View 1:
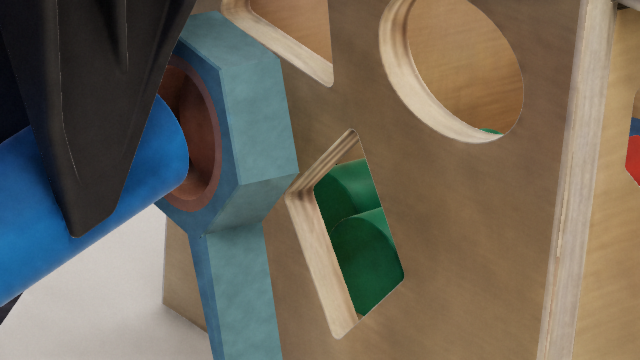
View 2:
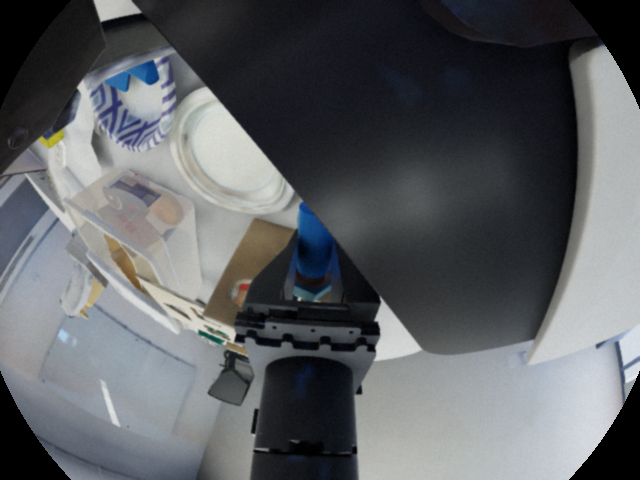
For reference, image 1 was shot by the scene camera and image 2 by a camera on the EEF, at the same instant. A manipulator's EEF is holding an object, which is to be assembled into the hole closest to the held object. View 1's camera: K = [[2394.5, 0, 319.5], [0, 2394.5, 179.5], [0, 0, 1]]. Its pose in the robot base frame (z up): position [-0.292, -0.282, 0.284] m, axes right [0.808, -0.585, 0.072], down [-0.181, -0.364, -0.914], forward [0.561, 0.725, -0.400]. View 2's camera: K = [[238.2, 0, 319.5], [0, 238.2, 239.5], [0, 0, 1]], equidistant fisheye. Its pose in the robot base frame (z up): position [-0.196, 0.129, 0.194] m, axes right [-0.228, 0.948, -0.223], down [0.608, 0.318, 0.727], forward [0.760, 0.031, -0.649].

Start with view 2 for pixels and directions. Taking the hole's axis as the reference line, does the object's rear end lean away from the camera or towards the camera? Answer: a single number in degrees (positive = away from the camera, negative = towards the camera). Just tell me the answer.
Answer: 14
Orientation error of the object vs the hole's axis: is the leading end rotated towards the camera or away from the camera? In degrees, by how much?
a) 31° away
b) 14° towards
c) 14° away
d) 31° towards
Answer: b
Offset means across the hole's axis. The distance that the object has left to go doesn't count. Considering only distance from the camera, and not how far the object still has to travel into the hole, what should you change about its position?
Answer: Move it farther from the camera
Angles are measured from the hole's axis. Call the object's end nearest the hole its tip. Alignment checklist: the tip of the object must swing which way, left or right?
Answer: left
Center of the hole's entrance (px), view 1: [177, 132]
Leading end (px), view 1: [143, 130]
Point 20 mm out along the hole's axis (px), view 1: [101, 148]
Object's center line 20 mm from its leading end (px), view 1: [79, 172]
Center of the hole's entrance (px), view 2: [311, 270]
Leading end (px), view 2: [313, 267]
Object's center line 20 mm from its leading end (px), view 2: [314, 249]
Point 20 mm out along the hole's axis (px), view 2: [315, 258]
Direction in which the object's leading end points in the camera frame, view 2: [-0.08, 0.82, 0.56]
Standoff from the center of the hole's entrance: 8.7 mm
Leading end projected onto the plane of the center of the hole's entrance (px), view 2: [311, 271]
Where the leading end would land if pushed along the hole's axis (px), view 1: [176, 124]
